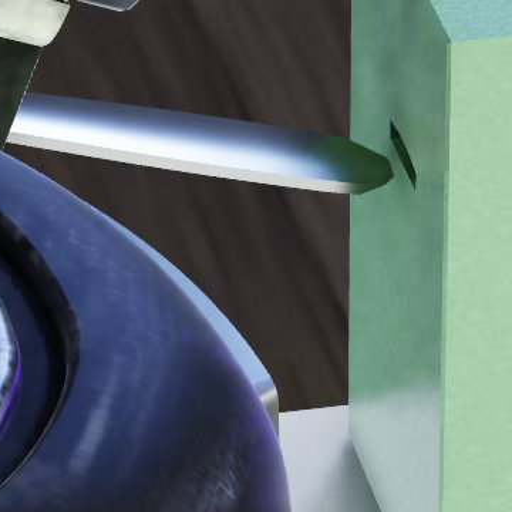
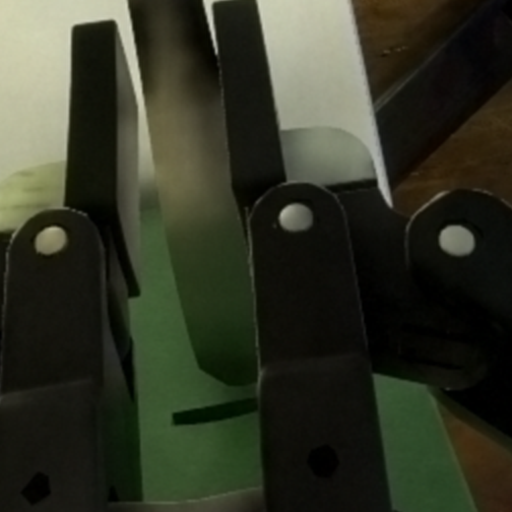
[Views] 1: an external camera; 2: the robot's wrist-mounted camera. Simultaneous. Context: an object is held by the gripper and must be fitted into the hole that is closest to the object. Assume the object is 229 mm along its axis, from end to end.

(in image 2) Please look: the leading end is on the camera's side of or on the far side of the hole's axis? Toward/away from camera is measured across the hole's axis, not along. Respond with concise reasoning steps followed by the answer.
Image 2: leading end at (243, 380), hole at (218, 412)
Image 1: leading end at (388, 170), hole at (402, 152)
Let g be the gap along the axis, d the offset away from image 2's camera, and s the offset to the right in image 2
s ≈ 6.0 mm
In image 2 it looks 4.2 mm out along the axis: 0.78 g + 0.62 d - 0.01 s = 4.2
In image 1 it looks 2.5 mm across the axis (down is positive): 0.9 d - 0.43 s = 2.5
Solving: g = 1.0 mm, d = 5.6 mm
Final answer: far side

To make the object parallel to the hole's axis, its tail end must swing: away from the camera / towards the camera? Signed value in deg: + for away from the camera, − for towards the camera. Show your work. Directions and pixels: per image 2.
If it were straight, the object would be seen about 53° from end-on
It's seen about 38° from end-on
Its tail end leans 53 - 38 = 15° towards the camera, so its leading end points away from the camera
Final answer: 15

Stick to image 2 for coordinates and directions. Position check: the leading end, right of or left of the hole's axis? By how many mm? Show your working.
Leading end at (243, 380), hole at (218, 412)
Gap along the axis ≈ 1.0 mm
Pushed straight in, it lands at (244, 384)
Its miss has a component of 31.3 px right
Scale that way ≈ 5.24 px/mm
Offset = 31.3 / 5.24 = 6.0 mm
Final answer: 6.0 mm right
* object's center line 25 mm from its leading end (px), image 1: (241, 148)
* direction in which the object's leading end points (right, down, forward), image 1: [0.96, 0.13, 0.26]
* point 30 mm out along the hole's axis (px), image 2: (186, 268)
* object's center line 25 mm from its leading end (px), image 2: (224, 287)
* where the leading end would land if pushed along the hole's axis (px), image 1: (394, 169)
